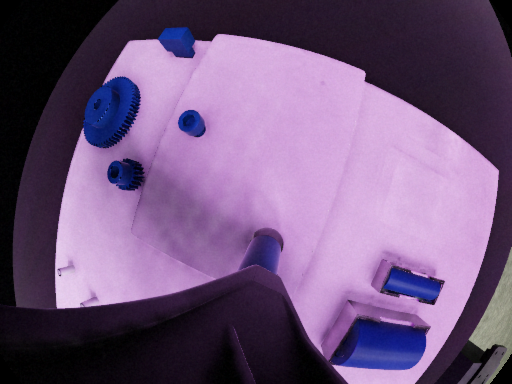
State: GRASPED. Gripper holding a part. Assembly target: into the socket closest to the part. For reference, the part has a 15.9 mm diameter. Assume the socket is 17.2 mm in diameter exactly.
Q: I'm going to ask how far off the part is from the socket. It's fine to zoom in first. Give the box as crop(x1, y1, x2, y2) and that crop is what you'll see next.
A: crop(220, 190, 320, 290)
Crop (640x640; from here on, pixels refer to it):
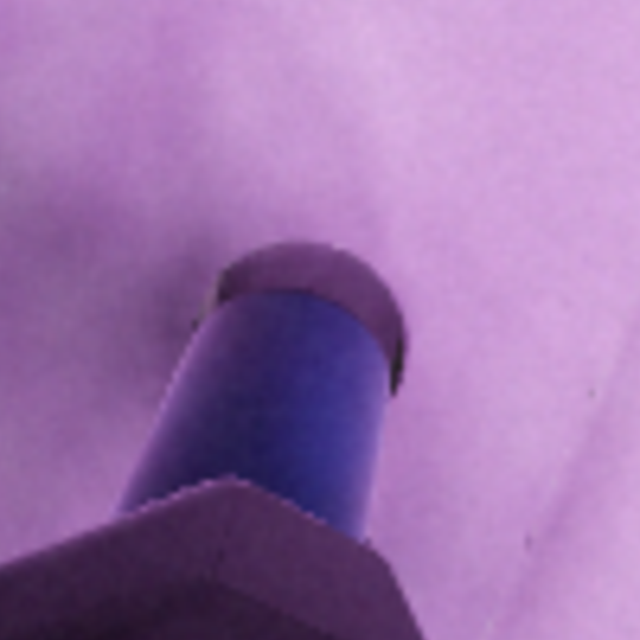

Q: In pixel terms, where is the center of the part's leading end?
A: [287, 378]

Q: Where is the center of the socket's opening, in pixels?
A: [299, 345]

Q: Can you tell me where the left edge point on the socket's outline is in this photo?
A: [192, 343]

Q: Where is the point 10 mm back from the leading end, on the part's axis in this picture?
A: [267, 442]

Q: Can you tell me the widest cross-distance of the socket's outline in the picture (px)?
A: 212 px

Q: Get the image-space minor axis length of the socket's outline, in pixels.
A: 205 px

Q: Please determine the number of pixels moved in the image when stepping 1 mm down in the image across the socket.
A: 12.0

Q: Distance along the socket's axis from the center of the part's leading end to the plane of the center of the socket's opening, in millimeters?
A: Can't tell exactly when looking along the axis: probably 0 to 11 mm. A look from the side would settle it.

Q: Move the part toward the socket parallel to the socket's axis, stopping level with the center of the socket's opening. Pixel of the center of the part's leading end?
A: [292, 363]

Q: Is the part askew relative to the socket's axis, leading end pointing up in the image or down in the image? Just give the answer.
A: Up

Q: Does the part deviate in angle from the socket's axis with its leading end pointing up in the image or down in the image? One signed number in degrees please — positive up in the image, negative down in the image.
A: +15

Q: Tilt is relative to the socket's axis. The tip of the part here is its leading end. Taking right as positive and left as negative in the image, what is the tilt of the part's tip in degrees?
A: 4°

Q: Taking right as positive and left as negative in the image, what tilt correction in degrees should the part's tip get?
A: -4°
